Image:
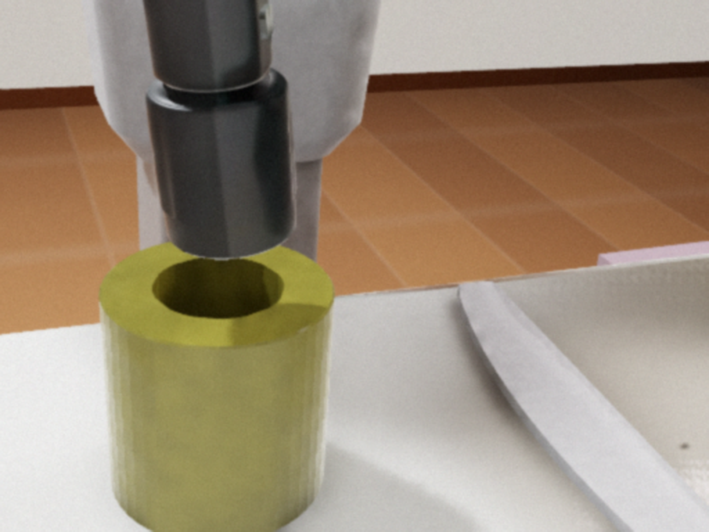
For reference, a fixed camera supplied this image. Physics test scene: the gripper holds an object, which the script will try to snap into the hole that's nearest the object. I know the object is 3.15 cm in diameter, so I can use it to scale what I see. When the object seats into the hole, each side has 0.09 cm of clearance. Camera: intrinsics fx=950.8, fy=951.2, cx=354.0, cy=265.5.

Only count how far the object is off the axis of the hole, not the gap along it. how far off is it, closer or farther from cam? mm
closer, 9 mm
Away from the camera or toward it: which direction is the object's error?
Toward the camera.
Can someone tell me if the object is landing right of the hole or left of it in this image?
It's landing right of it.
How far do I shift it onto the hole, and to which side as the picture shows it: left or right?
3 mm to the left
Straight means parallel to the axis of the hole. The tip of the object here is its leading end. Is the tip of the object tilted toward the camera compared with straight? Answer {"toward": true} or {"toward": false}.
{"toward": false}
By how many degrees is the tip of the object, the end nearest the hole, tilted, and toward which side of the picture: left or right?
6° to the right
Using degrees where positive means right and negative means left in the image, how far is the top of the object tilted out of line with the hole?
-6°
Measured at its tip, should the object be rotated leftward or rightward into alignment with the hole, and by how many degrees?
Leftward, 6°
